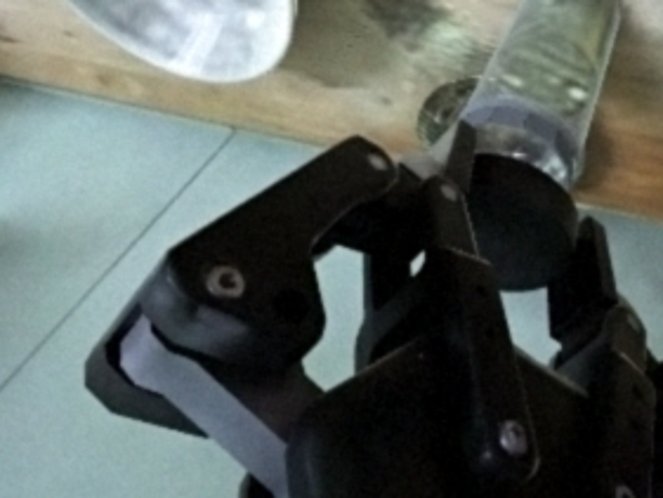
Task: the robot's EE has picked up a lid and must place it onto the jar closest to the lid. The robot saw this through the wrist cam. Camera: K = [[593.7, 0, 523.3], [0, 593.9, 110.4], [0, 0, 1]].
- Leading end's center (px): (500, 211)
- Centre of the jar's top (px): (508, 168)
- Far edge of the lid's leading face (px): (483, 255)
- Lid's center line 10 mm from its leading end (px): (492, 236)
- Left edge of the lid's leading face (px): (425, 185)
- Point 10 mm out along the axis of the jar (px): (499, 190)
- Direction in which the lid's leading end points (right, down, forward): [0.21, -0.62, 0.75]
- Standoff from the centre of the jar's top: 21 mm
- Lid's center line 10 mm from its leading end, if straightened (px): (490, 236)
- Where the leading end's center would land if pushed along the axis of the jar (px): (517, 165)
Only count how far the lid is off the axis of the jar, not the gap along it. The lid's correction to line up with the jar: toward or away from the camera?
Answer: Away
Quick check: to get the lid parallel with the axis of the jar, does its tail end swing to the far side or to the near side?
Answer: Far side
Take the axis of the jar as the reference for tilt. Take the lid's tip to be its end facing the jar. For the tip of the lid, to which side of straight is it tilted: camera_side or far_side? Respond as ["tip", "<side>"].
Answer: ["tip", "far_side"]
